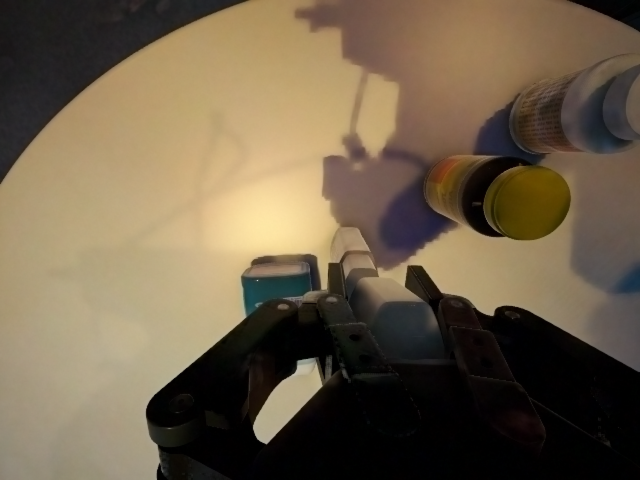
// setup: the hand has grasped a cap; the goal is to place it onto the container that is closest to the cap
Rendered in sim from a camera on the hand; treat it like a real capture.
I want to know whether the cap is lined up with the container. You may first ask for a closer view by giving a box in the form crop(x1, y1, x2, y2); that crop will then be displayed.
crop(260, 190, 520, 450)
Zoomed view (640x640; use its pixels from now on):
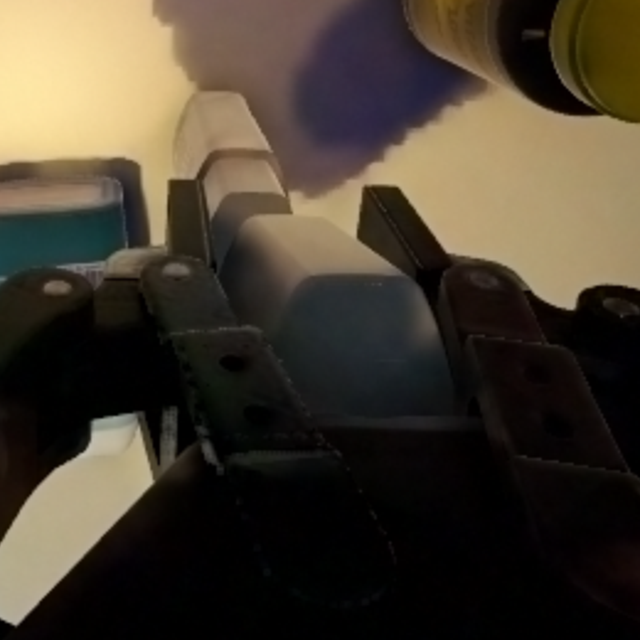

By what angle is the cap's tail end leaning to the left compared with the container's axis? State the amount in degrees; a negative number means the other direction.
-6

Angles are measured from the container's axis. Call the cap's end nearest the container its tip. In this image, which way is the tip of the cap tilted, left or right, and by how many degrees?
Left, 6 degrees

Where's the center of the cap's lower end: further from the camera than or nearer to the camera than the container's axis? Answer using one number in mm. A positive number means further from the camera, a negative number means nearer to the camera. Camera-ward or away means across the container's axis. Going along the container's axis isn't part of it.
-4.8

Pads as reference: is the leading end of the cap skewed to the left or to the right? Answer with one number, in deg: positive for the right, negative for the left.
-3

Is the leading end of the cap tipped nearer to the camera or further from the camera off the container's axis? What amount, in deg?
Further, 10°

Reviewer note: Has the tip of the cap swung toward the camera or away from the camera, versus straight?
The tip has swung 10° away from the camera.
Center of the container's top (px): (250,271)
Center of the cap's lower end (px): (283,333)
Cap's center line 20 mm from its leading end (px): (310,373)
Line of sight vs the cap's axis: 22°
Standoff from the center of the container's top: 37.9 mm
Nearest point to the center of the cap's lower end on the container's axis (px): (276,358)
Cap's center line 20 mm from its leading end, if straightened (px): (304,395)
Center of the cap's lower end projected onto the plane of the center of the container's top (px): (256,250)
